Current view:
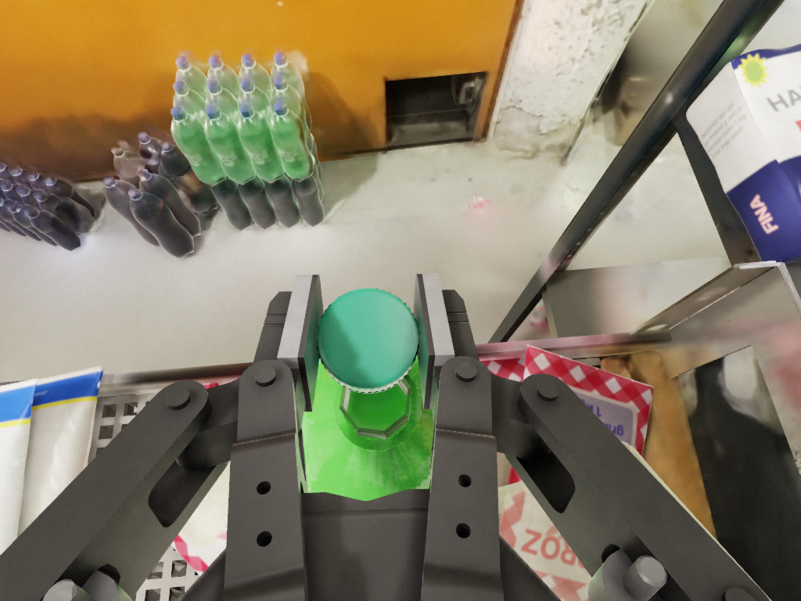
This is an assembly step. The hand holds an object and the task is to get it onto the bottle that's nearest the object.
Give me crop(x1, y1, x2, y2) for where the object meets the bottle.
crop(260, 290, 470, 500)
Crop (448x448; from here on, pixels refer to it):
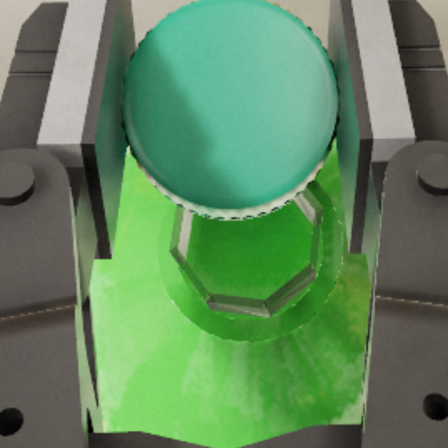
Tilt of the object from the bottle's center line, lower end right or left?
left
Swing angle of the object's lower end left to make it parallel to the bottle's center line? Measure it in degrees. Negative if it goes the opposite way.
-2
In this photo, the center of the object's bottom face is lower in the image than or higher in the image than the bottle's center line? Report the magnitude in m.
0.014 m higher
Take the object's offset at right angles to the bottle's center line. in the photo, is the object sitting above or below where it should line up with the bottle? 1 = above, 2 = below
1
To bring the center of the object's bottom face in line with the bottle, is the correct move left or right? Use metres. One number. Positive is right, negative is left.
0.002
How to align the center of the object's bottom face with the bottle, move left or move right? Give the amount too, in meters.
0.002 m right
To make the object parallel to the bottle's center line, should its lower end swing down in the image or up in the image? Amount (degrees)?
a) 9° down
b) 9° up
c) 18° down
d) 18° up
a
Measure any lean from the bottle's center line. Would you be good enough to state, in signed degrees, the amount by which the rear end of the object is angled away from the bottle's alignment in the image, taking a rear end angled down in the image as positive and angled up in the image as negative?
+9°
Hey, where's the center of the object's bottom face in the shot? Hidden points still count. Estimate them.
(232, 115)
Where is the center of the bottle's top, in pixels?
(247, 229)
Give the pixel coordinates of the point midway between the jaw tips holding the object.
(231, 39)
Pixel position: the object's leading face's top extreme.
(234, 15)
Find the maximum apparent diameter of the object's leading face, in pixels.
206
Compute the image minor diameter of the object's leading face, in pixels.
203
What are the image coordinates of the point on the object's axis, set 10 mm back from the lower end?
(231, 105)
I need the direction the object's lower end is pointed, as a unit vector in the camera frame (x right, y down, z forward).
[-0.05, 0.23, 0.97]
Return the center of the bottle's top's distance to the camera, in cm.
16.6 cm
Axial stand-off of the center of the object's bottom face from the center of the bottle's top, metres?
Hard to tell from nearly end-on: about 0.003 to 0.021 m. A look from the side would help.
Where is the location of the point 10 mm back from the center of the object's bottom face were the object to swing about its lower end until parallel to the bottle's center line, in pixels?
(228, 95)
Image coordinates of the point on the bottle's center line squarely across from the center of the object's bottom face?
(242, 208)
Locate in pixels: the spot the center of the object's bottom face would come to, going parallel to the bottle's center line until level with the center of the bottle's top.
(238, 145)
